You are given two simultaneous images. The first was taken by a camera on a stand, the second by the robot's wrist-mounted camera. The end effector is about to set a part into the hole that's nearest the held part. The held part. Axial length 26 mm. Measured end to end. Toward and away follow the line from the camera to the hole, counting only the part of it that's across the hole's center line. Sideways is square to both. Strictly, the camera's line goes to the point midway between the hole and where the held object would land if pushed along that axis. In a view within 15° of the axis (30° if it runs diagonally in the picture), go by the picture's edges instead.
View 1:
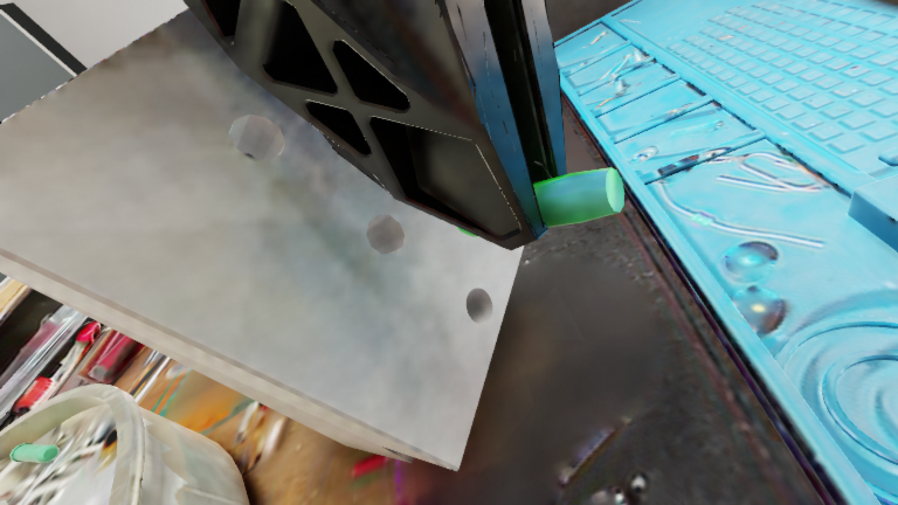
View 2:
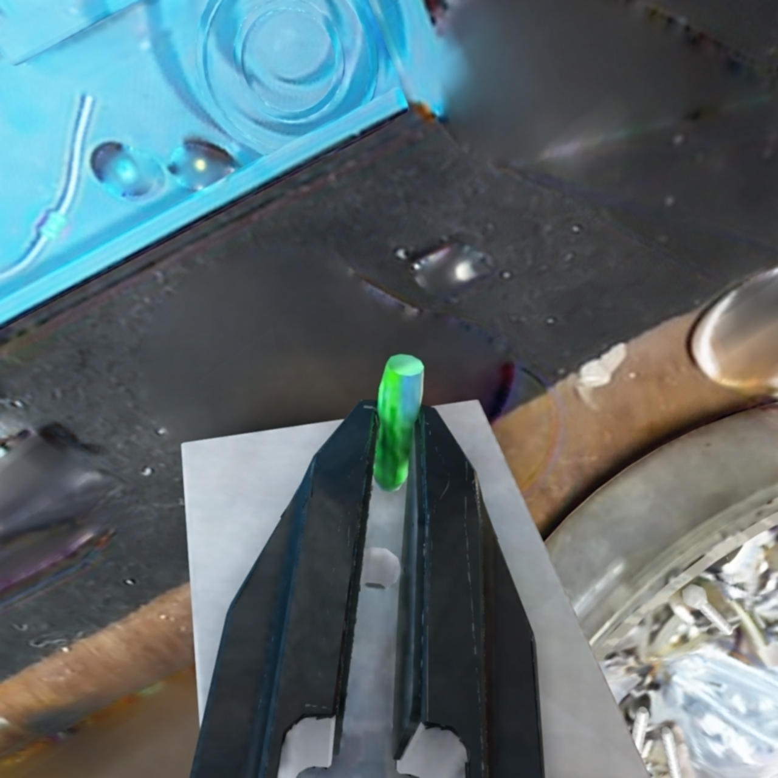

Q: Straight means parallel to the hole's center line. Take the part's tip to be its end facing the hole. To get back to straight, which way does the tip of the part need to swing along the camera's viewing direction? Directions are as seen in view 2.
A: Away from the camera

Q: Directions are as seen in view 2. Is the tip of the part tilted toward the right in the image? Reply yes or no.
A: no

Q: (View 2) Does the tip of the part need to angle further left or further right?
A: Further right

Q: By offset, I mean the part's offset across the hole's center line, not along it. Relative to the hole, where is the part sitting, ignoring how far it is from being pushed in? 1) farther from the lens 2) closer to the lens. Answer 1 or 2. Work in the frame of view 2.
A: 1

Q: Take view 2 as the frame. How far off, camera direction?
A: 4.9 mm too far from the camera.

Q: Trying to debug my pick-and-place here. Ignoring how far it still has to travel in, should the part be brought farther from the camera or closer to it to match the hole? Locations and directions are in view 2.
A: Closer
